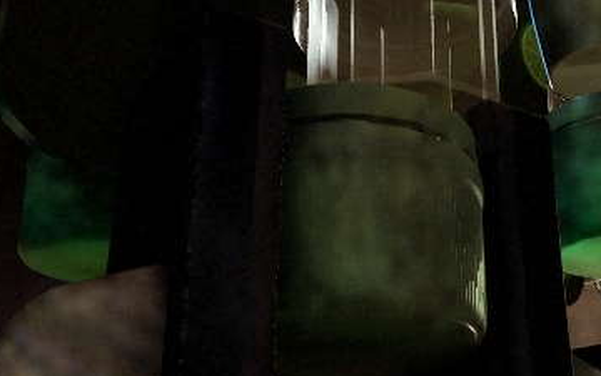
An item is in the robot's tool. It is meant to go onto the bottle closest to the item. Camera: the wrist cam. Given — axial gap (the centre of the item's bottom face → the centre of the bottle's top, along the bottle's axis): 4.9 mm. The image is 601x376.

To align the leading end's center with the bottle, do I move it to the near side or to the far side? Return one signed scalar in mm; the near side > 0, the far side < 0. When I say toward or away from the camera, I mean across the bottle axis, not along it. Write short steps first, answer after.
Leading end at [347, 148], bottle at [406, 119]
Gap along the axis ≈ 4.9 mm
Pushed straight on, it lands at [348, 103]
Its miss has a component of 15.2 px to the near side
Scale that way ≈ 4.33 px/mm
Offset = 15.2 / 4.33 = 3.5 mm
=> -3.5
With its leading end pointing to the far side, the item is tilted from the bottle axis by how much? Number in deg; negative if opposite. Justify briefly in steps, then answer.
If it were straight, the item would be seen about 66° from end-on
It's seen about 62° from end-on
Its rear end leans 66 - 62 = 4° to the near side, so its leading end points to the far side
=> 4
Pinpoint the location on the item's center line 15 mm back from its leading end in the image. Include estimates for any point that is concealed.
[347, 293]
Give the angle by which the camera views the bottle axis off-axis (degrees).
64
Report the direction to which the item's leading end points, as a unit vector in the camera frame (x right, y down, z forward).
[-0.03, -0.89, 0.46]
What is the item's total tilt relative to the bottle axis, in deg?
4
